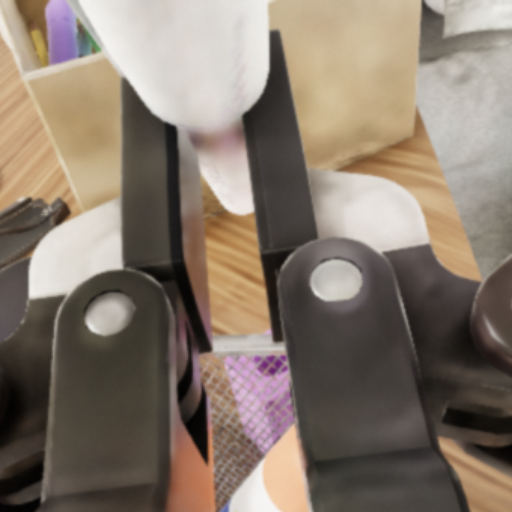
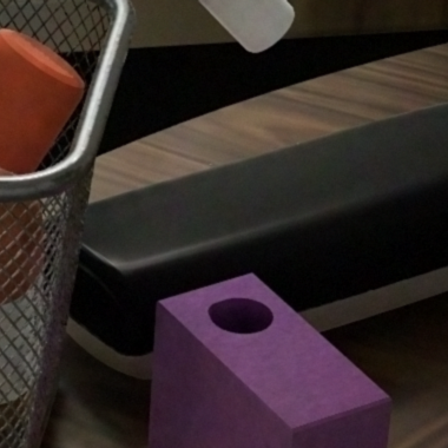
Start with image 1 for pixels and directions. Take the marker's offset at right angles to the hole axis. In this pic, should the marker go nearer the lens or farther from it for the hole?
Nearer
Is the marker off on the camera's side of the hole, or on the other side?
the other side
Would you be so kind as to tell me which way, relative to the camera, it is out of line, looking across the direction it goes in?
Away from the camera
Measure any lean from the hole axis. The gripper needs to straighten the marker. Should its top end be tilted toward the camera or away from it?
away
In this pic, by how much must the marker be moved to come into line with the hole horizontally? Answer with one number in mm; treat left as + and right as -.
+1 mm
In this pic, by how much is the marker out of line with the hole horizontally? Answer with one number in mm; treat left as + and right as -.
-1 mm
